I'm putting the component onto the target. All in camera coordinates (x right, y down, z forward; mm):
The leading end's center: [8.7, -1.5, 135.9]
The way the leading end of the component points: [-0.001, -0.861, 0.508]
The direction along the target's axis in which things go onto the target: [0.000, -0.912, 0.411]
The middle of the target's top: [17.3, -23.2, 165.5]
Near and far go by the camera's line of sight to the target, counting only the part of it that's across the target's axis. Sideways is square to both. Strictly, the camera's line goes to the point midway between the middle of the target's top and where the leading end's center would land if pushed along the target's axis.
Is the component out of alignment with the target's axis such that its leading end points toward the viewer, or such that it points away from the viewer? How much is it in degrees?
Away, 6°
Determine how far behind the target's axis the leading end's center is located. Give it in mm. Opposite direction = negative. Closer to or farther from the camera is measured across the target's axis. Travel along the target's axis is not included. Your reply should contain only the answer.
-18.8
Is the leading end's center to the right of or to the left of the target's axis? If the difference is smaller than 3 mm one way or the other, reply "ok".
Left
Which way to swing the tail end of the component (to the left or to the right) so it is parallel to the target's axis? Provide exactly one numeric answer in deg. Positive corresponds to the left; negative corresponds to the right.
1
